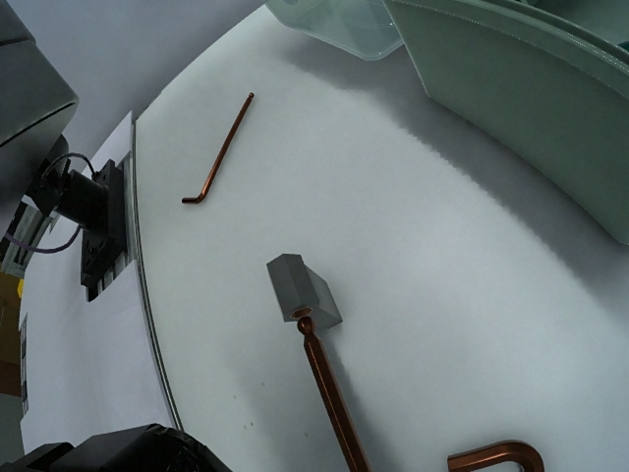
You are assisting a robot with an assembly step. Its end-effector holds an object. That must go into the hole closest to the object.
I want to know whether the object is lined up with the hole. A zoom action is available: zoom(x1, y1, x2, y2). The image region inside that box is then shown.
zoom(250, 290, 350, 390)
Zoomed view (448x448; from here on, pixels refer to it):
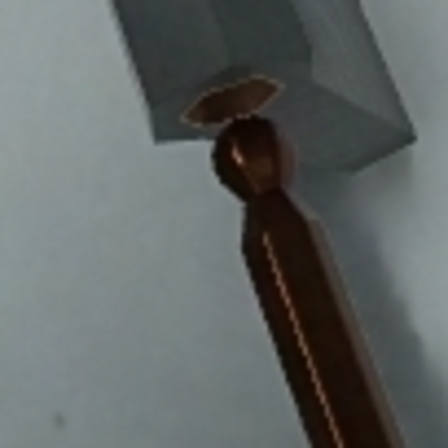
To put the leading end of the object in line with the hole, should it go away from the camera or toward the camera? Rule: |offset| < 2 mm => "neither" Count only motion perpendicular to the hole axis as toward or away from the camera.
neither
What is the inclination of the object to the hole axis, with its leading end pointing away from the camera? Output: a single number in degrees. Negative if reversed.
-1
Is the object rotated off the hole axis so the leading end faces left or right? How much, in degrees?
right, 1 deg
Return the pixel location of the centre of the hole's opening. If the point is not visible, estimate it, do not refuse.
(232, 103)
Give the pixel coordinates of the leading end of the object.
(242, 123)
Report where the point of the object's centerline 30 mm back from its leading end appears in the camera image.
(337, 394)
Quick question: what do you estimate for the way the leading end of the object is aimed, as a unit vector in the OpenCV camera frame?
[-0.32, -0.78, 0.53]
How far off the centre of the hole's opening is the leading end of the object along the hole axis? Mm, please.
2.6 mm
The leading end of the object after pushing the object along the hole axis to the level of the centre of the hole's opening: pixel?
(234, 101)
